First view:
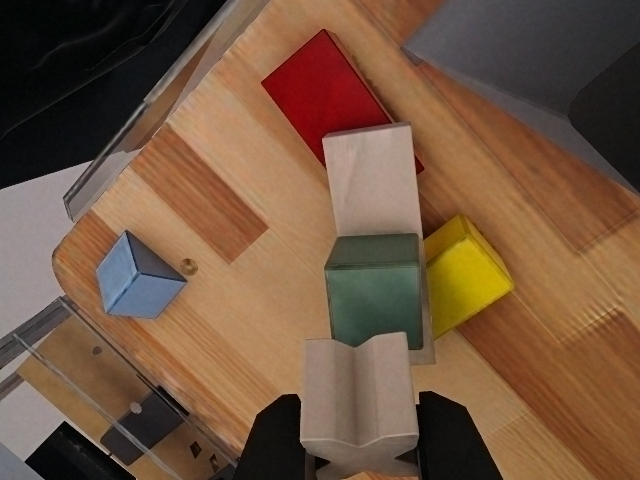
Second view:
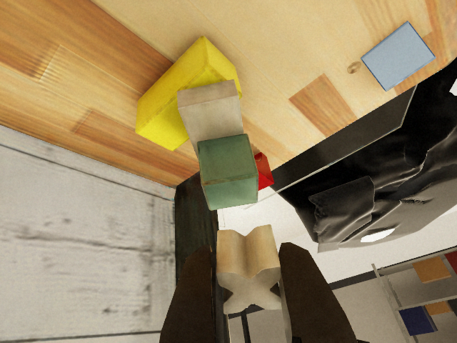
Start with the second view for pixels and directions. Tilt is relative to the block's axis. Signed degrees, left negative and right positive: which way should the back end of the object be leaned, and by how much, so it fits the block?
+4.0°
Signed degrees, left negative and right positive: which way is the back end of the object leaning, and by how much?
-4.0°
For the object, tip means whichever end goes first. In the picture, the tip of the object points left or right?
right
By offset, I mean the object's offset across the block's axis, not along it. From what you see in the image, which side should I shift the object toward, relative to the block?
The left
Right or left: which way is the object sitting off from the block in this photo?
right
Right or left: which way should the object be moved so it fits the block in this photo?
left
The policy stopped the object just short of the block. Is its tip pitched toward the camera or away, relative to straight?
Its tip is pitched away from the camera.
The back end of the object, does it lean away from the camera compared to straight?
No
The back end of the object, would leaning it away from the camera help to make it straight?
Yes
